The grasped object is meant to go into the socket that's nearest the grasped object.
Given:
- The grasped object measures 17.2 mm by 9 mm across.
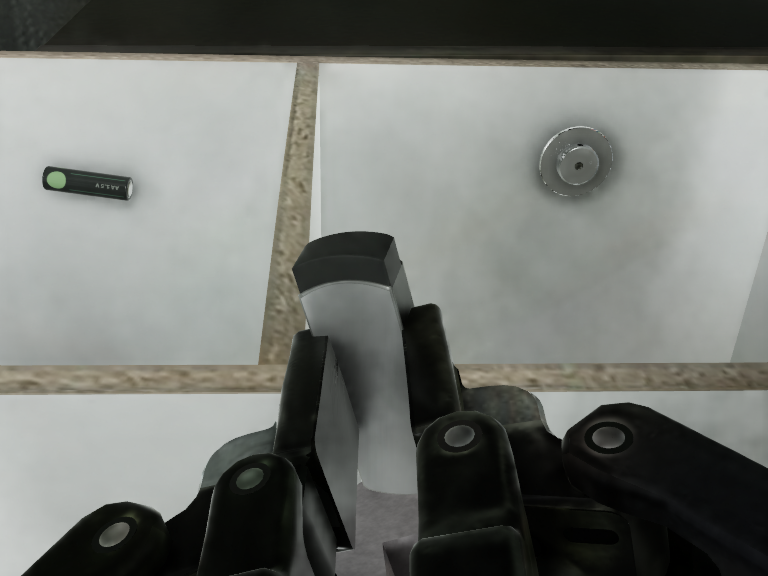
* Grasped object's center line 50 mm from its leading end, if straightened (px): (343, 272)
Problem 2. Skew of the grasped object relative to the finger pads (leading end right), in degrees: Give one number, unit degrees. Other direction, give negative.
0
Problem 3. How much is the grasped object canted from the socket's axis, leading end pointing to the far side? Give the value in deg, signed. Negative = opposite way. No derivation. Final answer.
-1
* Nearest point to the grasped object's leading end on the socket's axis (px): (399, 467)
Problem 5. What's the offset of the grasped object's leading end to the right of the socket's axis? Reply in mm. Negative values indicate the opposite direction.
1
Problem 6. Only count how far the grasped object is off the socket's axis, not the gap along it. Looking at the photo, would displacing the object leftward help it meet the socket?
Yes
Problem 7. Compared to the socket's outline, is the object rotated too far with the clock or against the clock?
with
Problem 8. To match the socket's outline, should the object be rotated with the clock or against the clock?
against
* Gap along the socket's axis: 26 mm
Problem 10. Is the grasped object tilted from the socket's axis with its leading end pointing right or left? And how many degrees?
Left, 1°
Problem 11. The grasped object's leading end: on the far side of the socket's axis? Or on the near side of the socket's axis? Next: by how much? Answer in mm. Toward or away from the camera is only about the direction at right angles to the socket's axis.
Near side, 4 mm
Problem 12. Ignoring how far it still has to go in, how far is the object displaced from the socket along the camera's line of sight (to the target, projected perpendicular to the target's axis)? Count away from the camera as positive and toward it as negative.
-4 mm
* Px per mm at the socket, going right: 4.5
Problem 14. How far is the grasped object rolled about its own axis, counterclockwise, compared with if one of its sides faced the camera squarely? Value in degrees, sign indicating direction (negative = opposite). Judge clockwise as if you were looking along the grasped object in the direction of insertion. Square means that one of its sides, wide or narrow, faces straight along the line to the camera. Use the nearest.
-24
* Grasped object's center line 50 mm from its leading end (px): (347, 270)
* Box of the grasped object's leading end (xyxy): [370, 463, 451, 495]
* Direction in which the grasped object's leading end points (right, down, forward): [0.24, 0.84, 0.50]
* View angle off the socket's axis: 42°
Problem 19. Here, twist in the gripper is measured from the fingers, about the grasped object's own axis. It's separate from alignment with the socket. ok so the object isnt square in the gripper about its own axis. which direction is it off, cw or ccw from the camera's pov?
cw
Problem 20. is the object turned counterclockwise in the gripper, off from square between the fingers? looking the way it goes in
no
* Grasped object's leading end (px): (411, 479)
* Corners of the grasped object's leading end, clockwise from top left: (381, 464), (451, 463), (443, 495), (370, 495)
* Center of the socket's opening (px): (427, 550)
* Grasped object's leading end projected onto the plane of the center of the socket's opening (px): (438, 563)
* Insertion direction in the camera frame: [0.25, 0.83, 0.51]
